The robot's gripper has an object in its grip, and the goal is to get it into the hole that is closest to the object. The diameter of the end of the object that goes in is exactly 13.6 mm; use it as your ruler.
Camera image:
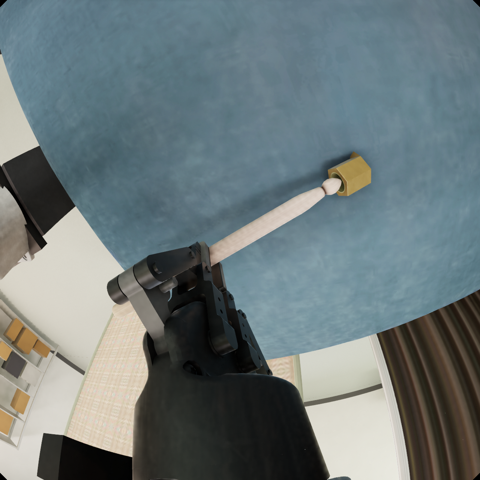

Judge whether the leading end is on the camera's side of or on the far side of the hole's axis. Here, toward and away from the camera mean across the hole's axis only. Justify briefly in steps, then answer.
Leading end at (340, 180), hole at (337, 182)
Gap along the axis ≈ 0.3 mm
Pushed straight in, it lands at (341, 180)
Its miss has a component of 4.1 px towards the camera
Scale that way ≈ 0.56 px/mm
Offset = 4.1 / 0.56 = 7.3 mm
=> Camera's side

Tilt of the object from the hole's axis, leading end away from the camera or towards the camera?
Towards

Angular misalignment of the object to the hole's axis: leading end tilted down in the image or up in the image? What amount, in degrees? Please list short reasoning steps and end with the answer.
Leading end at (340, 180)
50 mm back along its center line: (293, 208)
If it were straight, that would be at (293, 205)
The difference has a component of 2.4 px down in the image
At about 1.23 px/mm, that's 2.4 / 1.23 = 2.0 mm
Its back end leans asin(2.0 / 50) = 2° that way, so its leading end points up in the image
=> 2 deg up

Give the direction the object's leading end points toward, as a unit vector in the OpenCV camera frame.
[0.86, -0.51, -0.07]

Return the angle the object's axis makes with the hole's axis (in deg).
6
